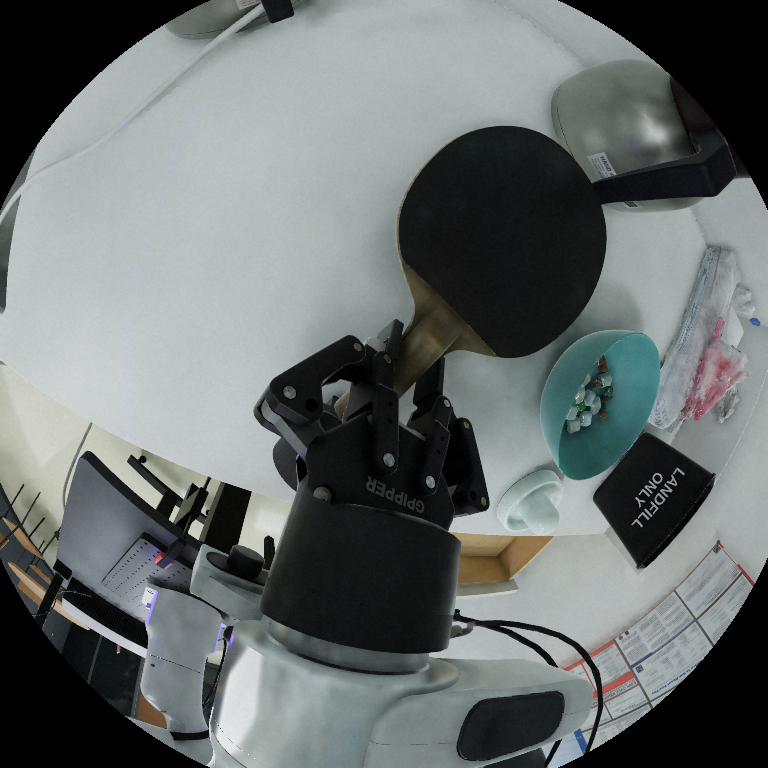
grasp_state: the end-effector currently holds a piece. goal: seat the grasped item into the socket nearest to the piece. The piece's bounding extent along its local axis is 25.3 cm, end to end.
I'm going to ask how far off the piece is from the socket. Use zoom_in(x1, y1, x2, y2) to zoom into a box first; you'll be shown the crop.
zoom_in(270, 300, 460, 490)
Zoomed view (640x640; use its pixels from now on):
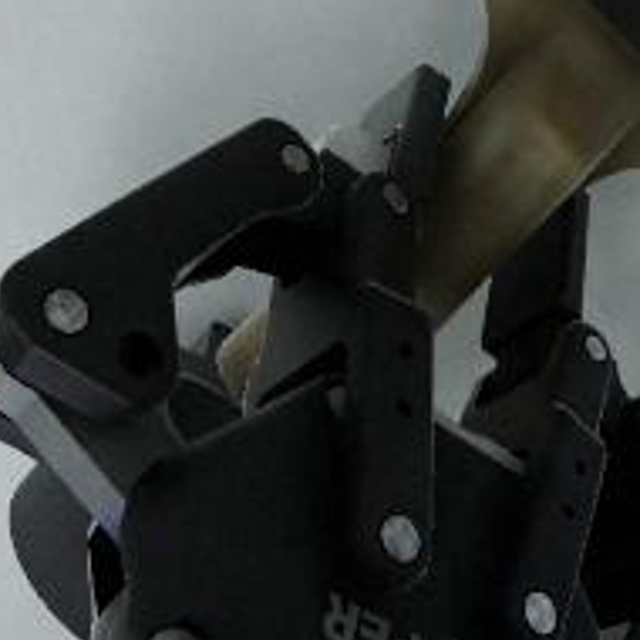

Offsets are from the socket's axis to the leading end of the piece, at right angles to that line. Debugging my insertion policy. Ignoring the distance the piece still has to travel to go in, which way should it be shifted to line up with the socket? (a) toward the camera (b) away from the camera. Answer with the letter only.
a

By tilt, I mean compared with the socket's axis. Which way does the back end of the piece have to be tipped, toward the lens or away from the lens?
Away from the lens

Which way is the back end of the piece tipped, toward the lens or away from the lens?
Toward the lens
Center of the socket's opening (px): (239, 444)
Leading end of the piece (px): (276, 401)
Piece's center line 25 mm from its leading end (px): (353, 319)
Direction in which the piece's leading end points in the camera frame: [-0.66, 0.71, 0.26]
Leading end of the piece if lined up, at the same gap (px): (269, 412)
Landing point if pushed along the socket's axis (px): (247, 432)
